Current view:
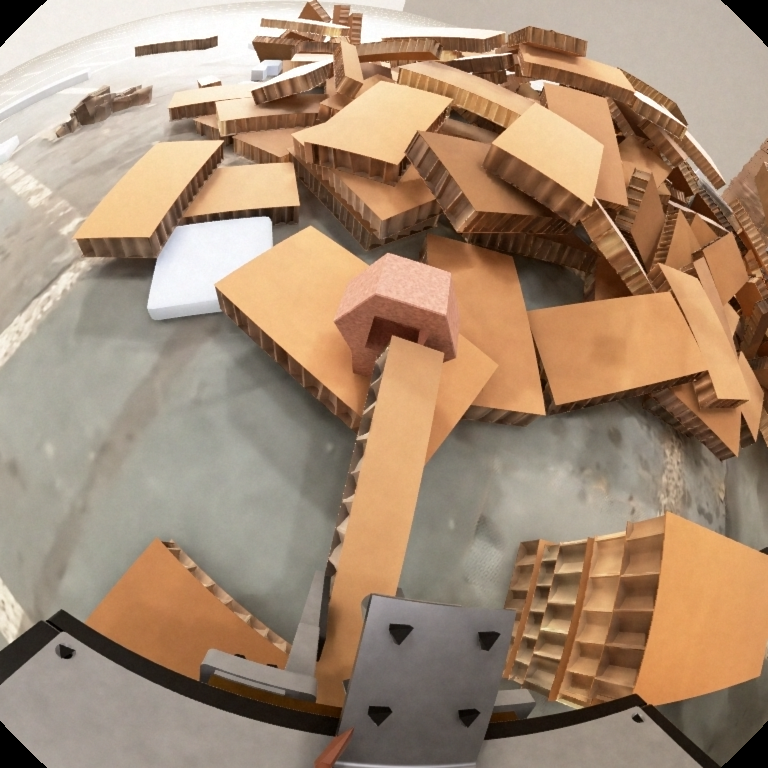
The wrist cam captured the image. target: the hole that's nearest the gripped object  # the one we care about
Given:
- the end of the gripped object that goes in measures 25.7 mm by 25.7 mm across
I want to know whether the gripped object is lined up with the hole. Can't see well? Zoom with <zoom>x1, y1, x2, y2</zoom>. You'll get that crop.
<zoom>250, 250, 530, 530</zoom>
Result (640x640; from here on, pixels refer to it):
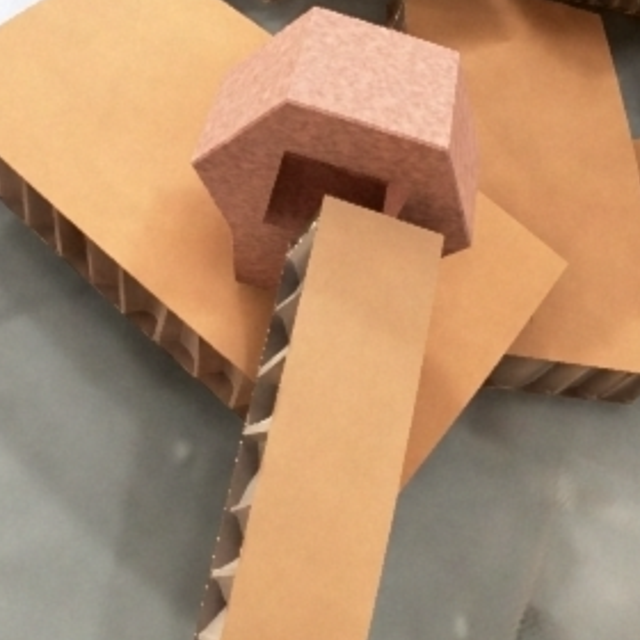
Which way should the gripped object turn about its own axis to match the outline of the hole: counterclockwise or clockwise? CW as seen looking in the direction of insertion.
counterclockwise
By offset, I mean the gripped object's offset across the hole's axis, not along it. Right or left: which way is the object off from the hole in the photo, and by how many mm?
Right, 7.7 mm
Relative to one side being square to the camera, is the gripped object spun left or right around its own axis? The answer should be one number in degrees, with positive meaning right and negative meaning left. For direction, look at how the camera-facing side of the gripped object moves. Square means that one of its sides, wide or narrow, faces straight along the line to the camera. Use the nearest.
15
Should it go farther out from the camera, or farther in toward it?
Farther in toward the camera, 3.0 mm.
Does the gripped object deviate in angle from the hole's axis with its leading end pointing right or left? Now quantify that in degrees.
1° right
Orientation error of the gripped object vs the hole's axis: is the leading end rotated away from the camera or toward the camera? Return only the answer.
toward
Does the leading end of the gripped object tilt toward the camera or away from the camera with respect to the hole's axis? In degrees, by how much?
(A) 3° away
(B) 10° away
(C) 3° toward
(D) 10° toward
D
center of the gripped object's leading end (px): (363, 237)
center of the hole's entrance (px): (333, 206)
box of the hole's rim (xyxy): [262, 150, 412, 255]
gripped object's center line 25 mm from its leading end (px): (340, 348)
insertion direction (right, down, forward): [0.20, -0.85, 0.49]
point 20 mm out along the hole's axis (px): (315, 285)
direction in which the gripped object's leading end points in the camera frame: [0.21, -0.92, 0.32]
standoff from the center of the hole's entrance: 4.1 mm
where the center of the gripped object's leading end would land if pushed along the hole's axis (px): (366, 222)
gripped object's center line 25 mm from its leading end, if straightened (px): (343, 340)
